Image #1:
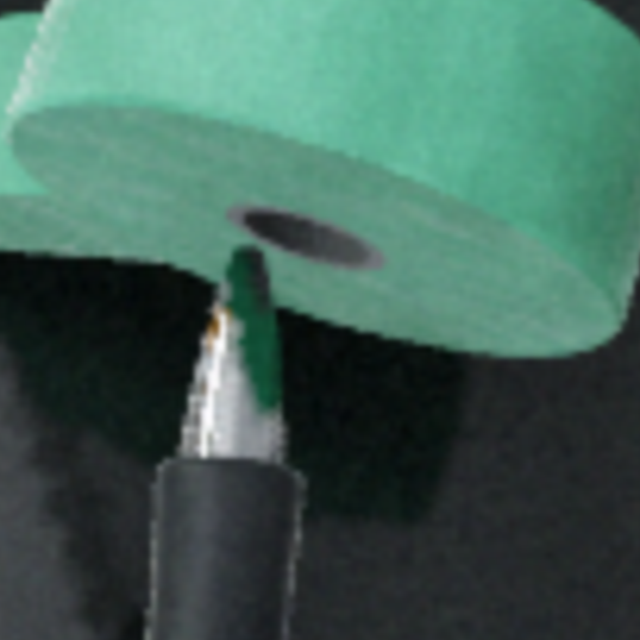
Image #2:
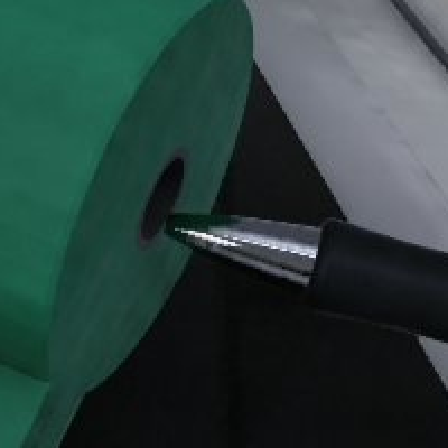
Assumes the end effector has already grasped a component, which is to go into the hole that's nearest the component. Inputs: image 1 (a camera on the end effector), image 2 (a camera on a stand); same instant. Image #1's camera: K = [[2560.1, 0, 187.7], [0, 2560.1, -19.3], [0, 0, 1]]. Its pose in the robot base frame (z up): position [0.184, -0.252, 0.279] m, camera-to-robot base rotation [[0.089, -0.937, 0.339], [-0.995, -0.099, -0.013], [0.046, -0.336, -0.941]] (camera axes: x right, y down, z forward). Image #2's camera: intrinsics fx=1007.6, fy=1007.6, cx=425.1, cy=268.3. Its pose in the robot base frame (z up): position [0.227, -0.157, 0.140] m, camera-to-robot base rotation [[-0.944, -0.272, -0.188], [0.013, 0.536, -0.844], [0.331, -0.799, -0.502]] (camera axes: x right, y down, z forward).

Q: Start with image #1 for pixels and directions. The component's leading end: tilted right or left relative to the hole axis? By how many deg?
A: 13.1° left

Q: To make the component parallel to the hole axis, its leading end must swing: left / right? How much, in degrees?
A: 13.1° right
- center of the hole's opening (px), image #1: (305, 237)
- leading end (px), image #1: (249, 250)
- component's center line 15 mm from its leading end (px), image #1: (234, 431)
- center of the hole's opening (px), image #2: (163, 199)
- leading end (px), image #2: (166, 223)
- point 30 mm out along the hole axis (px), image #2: (389, 294)
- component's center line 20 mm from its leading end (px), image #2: (328, 266)
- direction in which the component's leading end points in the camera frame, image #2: [-0.95, -0.25, -0.18]
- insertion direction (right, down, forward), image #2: [-0.92, -0.39, 0.01]
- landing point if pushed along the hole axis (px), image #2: (147, 215)
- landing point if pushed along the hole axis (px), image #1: (258, 223)
